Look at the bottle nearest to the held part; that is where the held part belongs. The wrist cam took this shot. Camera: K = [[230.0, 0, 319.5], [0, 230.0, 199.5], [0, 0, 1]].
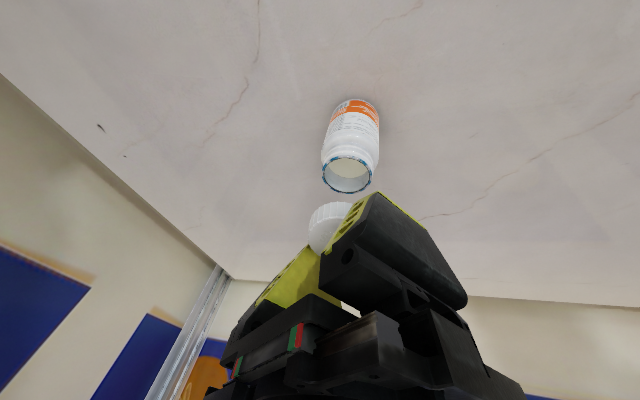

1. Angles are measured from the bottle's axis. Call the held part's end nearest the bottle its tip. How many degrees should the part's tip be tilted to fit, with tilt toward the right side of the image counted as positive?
4°

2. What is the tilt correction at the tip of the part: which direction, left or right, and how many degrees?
Right, 4°

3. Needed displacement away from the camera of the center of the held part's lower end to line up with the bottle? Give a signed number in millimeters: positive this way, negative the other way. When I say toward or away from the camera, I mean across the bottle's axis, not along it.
-21.3

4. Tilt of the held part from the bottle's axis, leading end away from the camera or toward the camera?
Away

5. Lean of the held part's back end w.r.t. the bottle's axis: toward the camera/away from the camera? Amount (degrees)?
Toward, 11°

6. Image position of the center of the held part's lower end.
[340, 225]

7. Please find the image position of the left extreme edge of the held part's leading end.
[309, 222]

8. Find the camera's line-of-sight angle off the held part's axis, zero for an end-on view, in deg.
43°

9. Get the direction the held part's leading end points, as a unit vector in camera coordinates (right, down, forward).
[0.10, -0.59, 0.80]

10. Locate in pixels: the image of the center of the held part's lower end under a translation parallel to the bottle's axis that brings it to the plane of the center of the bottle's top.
[344, 197]

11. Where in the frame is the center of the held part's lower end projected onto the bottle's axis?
[341, 205]
